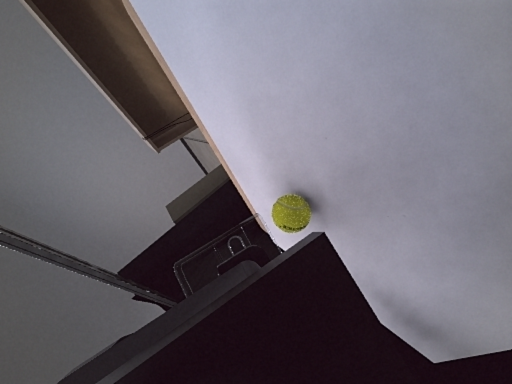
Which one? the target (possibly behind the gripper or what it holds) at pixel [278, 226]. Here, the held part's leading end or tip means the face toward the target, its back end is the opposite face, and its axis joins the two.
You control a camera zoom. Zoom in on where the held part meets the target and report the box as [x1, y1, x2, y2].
[180, 160, 370, 350]
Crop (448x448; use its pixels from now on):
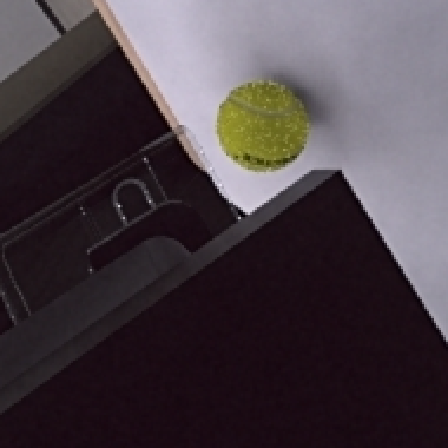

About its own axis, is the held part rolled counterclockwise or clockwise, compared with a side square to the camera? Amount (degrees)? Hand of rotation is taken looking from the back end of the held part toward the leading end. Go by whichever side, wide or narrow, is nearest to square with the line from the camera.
clockwise, 11°

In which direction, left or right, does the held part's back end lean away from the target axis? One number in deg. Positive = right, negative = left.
-15

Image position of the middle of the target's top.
(232, 156)

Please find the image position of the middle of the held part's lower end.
(187, 207)

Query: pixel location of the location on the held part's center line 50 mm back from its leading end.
(119, 251)

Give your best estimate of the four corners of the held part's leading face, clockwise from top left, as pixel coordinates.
(139, 149), (186, 121), (345, 399), (187, 237)

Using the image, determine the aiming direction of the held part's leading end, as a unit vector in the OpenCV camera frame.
[0.85, -0.46, 0.26]

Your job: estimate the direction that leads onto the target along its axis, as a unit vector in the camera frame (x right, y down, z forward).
[0.69, -0.64, 0.33]

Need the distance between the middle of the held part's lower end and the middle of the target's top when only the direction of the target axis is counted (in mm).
47.4 mm

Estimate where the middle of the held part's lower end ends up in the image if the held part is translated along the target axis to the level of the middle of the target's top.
(233, 155)

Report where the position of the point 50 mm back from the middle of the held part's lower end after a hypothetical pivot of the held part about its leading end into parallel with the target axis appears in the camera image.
(131, 269)
